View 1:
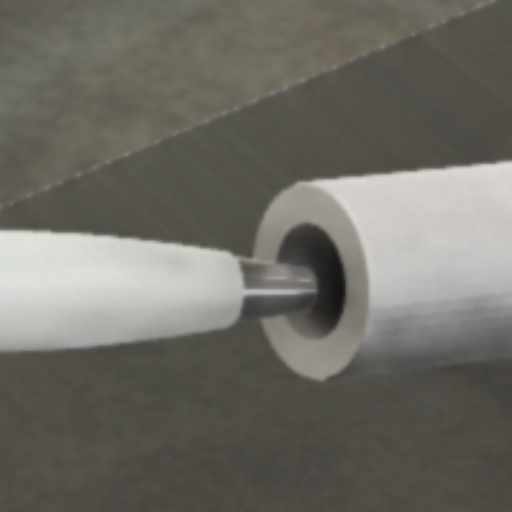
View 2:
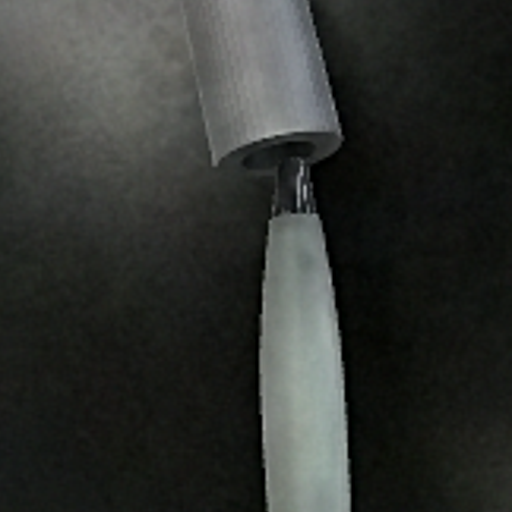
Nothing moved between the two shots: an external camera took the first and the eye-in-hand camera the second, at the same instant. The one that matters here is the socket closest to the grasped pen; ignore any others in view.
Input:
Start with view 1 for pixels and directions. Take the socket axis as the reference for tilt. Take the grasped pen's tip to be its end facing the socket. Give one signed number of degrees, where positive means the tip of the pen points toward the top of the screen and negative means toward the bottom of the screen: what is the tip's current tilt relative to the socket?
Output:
-5
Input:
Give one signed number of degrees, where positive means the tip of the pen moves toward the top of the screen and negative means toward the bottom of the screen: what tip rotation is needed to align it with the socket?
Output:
5
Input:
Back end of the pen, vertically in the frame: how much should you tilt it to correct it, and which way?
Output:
5°, down
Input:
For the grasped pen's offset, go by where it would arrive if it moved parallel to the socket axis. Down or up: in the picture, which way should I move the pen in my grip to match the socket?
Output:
up
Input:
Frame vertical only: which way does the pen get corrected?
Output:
Toward the top
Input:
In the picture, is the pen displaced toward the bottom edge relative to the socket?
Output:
Yes
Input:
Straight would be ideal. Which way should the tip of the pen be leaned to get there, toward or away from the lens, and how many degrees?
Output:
Away from the lens, 9°
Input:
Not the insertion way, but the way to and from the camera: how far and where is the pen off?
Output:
1.4 mm too close to the camera
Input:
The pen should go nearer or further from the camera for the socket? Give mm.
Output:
Further, 1.4 mm.
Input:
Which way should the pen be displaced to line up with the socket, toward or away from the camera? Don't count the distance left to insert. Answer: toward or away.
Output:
away
